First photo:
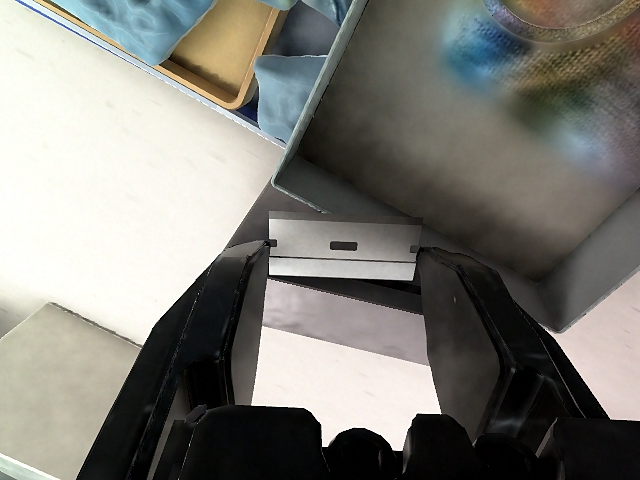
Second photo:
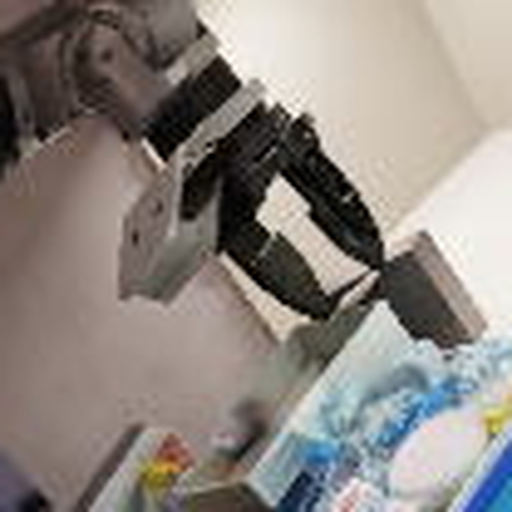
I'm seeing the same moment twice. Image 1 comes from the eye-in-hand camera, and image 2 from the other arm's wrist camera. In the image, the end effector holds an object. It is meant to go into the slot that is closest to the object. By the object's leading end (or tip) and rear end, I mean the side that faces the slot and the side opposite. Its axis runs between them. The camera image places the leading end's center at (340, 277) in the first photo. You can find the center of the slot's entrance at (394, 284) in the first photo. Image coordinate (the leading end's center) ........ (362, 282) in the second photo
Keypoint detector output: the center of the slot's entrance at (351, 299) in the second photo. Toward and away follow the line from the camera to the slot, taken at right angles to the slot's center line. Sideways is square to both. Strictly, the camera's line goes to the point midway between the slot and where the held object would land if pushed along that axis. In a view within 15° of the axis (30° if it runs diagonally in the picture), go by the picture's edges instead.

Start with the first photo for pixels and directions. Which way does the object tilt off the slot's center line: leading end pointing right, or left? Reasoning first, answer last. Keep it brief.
Leading end at (340, 277)
10 mm back along its center line: (343, 246)
If it were straight, that would be at (348, 247)
The difference has a component of 4.9 px left
At about 3.84 px/mm, that's 4.9 / 3.84 = 1.3 mm
Its rear end leans asin(1.3 / 10) = 7° that way, so its leading end points right
Answer: Right
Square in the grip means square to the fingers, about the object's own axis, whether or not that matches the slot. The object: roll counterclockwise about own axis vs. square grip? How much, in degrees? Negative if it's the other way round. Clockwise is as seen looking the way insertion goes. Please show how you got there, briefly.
Across its leading end, its midline runs from (269, 274) to (411, 280)
Square in the fingers, that would run from (269, 273) to (412, 280)
So it's rolled about 1° counterclockwise
Answer: 1
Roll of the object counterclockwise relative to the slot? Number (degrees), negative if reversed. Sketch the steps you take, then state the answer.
Across its leading end, its midline runs from (269, 274) to (411, 280)
Matched to the slot, that would run from (271, 268) to (413, 286)
So it's rolled about 8° counterclockwise
Answer: 8
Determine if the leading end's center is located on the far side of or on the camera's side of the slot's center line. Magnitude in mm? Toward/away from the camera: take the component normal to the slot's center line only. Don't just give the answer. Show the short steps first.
The first photo: leading end at (340, 277), slot at (394, 284)
The second photo: leading end at (362, 282), slot at (351, 299)
Let g be the gap along the axis, d the offset away from the first photo's camera, and s the offset to the right in the first photo
s ≈ -14.8 mm
In the first photo it looks -3.0 mm out along the axis: 0.81 g + 0.58 d + 0.04 s = -3.0
In the second photo it looks -0.7 mm across the axis (right is positive): 0.88 d - 0.47 s = -0.7
Solving: g = 3.3 mm, d = -8.7 mm
Answer: Camera's side, 8.7 mm
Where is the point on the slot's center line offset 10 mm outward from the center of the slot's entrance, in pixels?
(404, 256)
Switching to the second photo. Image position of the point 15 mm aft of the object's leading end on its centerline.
(352, 300)
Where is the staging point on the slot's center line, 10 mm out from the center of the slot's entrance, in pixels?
(343, 312)
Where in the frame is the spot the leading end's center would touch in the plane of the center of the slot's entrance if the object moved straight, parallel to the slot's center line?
(364, 278)
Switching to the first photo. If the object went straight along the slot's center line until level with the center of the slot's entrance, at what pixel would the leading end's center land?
(338, 286)
